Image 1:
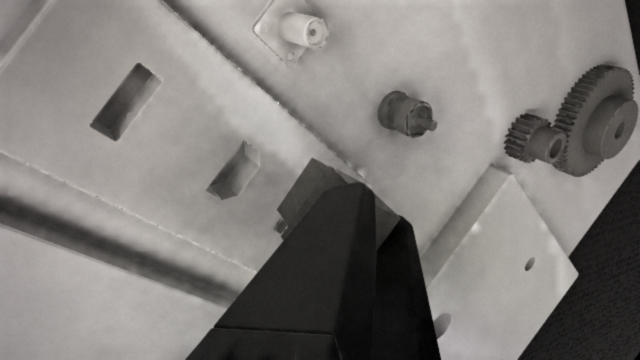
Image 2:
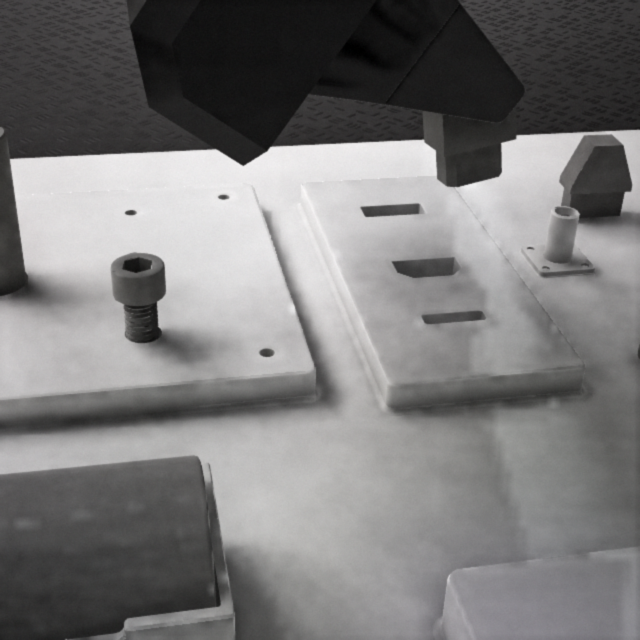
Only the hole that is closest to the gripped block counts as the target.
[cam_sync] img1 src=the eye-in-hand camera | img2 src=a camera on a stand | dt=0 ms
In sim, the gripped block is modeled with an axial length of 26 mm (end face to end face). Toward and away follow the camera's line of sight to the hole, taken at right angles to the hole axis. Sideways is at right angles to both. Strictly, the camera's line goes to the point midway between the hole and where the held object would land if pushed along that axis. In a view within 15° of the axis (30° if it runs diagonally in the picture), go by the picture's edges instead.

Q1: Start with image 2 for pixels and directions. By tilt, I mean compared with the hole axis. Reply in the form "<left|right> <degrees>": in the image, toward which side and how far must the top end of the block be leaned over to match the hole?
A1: right 7.7
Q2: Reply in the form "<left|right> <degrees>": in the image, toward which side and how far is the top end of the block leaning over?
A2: left 7.7
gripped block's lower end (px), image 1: (305, 189)
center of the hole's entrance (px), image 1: (236, 173)
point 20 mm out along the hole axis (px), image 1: (266, 200)
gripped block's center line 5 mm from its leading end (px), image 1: (313, 198)
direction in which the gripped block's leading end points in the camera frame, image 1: [-0.43, -0.47, 0.77]
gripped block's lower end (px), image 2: (471, 177)
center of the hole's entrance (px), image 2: (428, 267)
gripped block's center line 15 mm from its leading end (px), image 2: (469, 123)
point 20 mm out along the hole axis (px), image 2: (434, 202)
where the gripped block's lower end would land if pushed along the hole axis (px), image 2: (460, 268)
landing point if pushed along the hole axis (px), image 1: (258, 153)
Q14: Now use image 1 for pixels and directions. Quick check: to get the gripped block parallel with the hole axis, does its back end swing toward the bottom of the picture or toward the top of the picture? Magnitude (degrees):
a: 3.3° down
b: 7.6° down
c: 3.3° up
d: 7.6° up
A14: d
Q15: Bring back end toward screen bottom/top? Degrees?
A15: Toward screen top, 7.6°
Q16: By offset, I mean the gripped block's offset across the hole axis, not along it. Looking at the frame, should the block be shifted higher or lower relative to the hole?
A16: Lower
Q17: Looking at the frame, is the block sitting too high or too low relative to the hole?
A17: Too high
